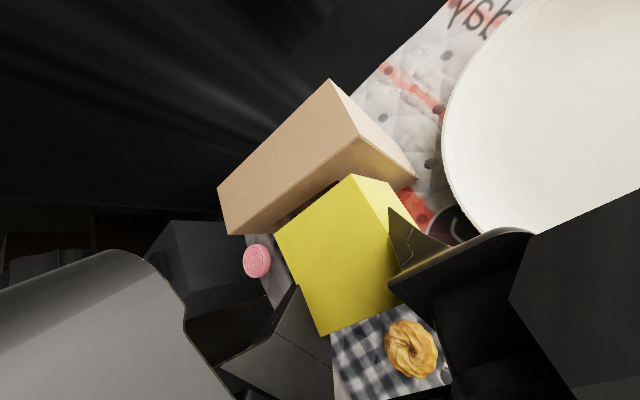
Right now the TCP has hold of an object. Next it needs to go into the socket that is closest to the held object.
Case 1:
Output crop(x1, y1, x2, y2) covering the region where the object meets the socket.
crop(240, 40, 560, 360)
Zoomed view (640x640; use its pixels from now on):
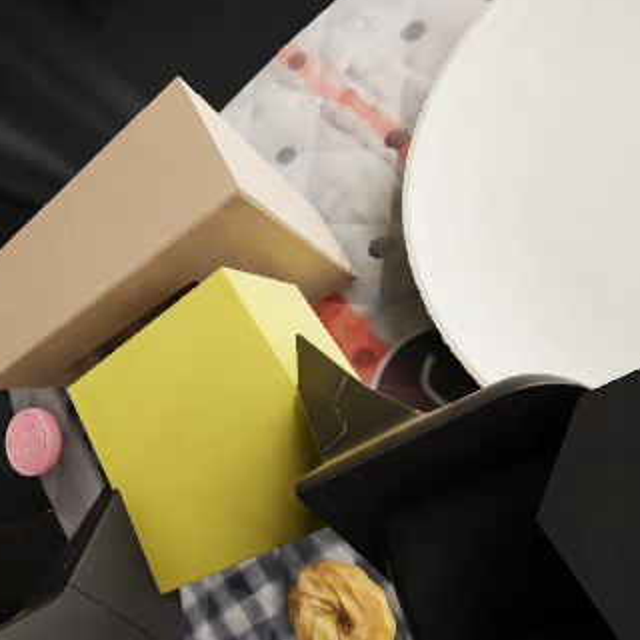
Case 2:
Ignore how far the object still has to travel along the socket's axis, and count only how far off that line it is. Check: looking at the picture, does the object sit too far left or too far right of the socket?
Too far right
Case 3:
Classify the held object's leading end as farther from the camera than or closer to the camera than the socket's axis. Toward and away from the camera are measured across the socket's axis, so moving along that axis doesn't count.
Closer
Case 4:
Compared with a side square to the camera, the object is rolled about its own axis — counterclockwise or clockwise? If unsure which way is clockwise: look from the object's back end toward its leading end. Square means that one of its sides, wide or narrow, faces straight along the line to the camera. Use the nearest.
Counterclockwise
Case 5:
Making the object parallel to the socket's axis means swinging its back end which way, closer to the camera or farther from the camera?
Closer
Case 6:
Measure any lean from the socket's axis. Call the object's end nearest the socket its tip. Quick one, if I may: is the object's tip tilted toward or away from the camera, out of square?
Toward
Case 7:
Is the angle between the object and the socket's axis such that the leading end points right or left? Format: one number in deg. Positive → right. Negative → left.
-6
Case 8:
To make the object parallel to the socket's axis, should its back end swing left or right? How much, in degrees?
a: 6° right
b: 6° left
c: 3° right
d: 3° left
b
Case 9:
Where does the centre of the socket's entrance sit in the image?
(173, 337)
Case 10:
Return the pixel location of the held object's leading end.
(190, 332)
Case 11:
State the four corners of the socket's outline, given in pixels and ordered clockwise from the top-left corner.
(58, 373), (193, 280), (273, 305), (160, 372)
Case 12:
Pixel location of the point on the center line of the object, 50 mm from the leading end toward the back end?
(276, 482)
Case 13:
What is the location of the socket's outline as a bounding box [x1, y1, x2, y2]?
[58, 280, 273, 373]
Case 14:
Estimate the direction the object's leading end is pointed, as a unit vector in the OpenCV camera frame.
[-0.47, -0.83, 0.30]
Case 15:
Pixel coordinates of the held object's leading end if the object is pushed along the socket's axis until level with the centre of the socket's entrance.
(180, 311)
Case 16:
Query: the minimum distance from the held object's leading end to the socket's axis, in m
0.0227 m
